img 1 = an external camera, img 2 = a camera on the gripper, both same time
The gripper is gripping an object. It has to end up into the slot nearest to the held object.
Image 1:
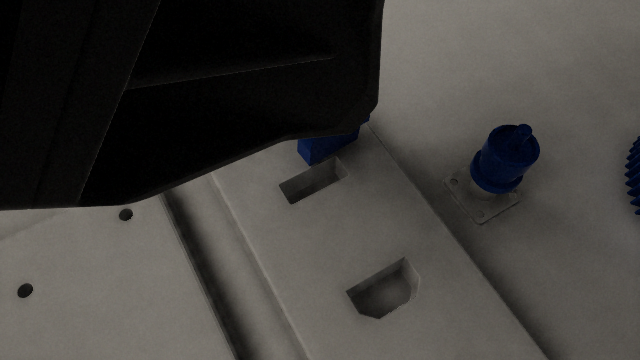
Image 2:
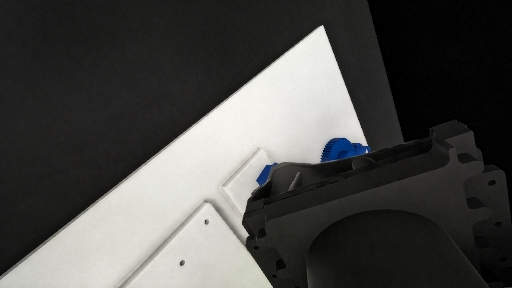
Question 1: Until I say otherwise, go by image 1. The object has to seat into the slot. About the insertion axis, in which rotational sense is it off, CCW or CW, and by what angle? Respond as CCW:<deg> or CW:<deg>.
CCW:5.9

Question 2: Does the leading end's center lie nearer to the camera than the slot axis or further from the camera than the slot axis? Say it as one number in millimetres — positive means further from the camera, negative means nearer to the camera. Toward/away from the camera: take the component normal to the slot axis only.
11.3
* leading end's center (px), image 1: (327, 145)
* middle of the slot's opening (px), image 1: (314, 179)
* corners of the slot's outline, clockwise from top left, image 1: (278, 184), (336, 155), (349, 174), (290, 205)
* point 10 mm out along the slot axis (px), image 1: (313, 162)
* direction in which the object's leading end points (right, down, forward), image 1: [-0.07, 0.51, 0.86]
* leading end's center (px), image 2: (263, 175)
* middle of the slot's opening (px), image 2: (260, 188)
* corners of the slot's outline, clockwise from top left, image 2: (265, 177), (268, 184), (255, 200), (251, 194)
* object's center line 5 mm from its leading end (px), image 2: (267, 175)
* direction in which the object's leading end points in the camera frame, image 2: [-0.69, 0.05, 0.73]
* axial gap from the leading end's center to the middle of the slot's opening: 0.8 mm
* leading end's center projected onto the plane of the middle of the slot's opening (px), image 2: (262, 174)
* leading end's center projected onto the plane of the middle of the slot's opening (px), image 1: (327, 146)
